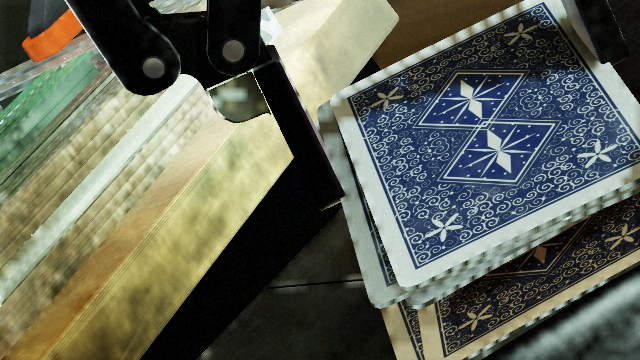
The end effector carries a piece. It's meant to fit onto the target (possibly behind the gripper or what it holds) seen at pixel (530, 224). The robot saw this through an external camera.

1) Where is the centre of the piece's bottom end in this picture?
(475, 148)
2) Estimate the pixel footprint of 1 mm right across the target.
4.3
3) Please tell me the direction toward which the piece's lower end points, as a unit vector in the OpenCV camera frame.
[0.41, 0.75, 0.52]
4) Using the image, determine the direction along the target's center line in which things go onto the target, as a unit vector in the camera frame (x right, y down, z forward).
[0.53, 0.79, 0.30]
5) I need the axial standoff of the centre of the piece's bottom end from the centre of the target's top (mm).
21.7 mm
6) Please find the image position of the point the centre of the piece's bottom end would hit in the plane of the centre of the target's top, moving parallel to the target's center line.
(521, 222)
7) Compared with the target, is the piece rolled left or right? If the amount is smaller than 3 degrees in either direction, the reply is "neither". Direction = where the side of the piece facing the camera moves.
Right
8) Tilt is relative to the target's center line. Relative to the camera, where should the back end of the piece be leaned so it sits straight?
Away from the camera
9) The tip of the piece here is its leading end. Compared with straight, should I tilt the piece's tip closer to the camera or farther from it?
Closer to the camera.
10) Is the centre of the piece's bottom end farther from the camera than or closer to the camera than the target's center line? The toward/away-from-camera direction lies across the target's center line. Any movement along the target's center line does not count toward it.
Farther
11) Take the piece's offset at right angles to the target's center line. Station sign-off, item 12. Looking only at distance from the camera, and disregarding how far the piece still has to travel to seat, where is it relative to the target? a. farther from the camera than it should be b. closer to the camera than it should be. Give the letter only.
a
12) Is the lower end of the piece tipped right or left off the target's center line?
Left
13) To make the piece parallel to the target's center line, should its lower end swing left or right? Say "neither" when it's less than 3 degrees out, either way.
Right
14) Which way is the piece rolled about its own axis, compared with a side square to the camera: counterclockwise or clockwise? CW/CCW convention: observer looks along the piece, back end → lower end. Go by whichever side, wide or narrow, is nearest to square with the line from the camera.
Counterclockwise
